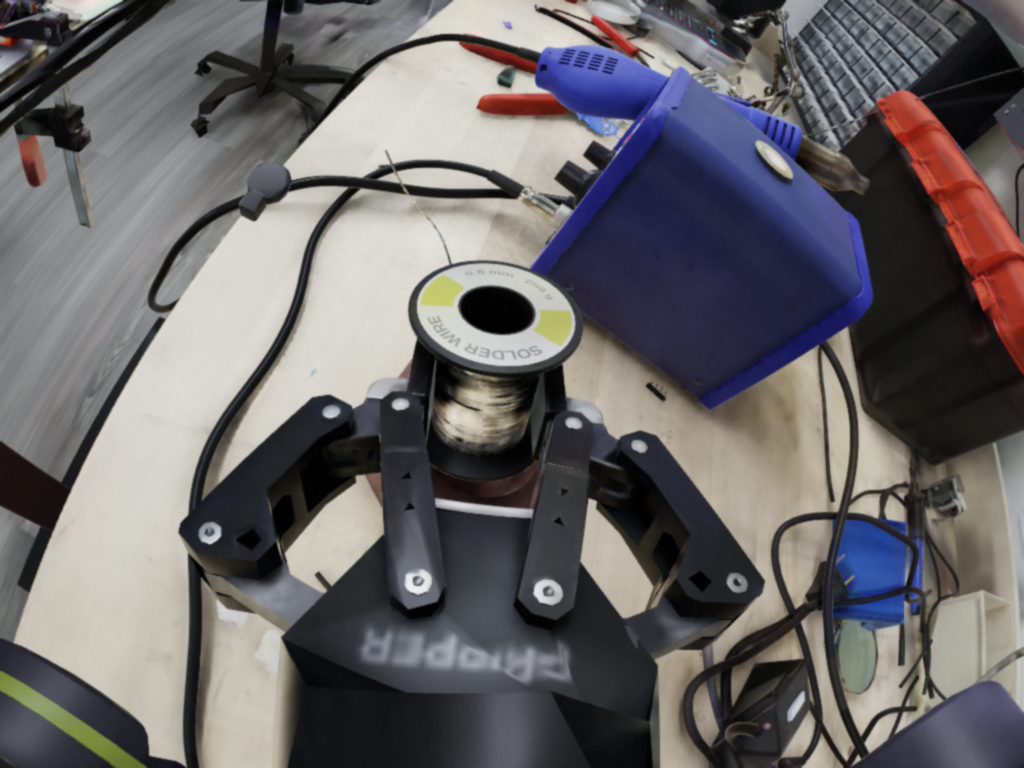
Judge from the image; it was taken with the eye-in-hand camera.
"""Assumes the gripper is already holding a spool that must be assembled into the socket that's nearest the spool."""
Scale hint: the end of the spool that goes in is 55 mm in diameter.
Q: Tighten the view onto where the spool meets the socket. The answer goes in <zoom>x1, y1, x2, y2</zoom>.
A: <zoom>260, 20, 810, 570</zoom>
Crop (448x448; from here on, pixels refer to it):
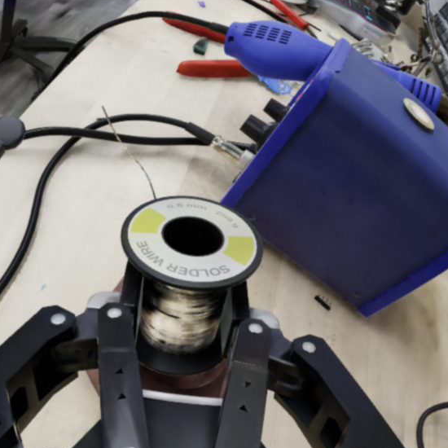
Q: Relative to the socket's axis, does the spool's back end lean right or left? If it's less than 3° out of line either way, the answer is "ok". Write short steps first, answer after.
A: Leading end at (177, 326)
50 mm back along its center line: (191, 244)
If it were straight, that would be at (224, 278)
The difference has a component of 29.7 px left
At about 2.5 px/mm, that's 29.7 / 2.5 = 11.9 mm
Its back end leans asin(11.9 / 50) = 14° that way, so its leading end points right
=> Left
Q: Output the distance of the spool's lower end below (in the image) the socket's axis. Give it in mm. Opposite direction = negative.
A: 1.9
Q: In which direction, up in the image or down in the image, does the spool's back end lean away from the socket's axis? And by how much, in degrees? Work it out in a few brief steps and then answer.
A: Leading end at (177, 326)
50 mm back along its center line: (191, 244)
If it were straight, that would be at (224, 278)
The difference has a component of 32.2 px up in the image
At about 2.26 px/mm, that's 32.2 / 2.26 = 14.2 mm
Its back end leans asin(14.2 / 50) = 16° that way, so its leading end points down in the image
=> 16° up
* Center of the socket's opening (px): (181, 333)
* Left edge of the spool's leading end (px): (118, 326)
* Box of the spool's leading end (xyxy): [119, 284, 234, 376]
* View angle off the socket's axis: 30°
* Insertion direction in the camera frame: [-0.40, 0.42, 0.82]
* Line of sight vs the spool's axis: 40°
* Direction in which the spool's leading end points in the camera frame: [-0.15, 0.68, 0.71]
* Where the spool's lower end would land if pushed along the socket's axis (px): (169, 334)
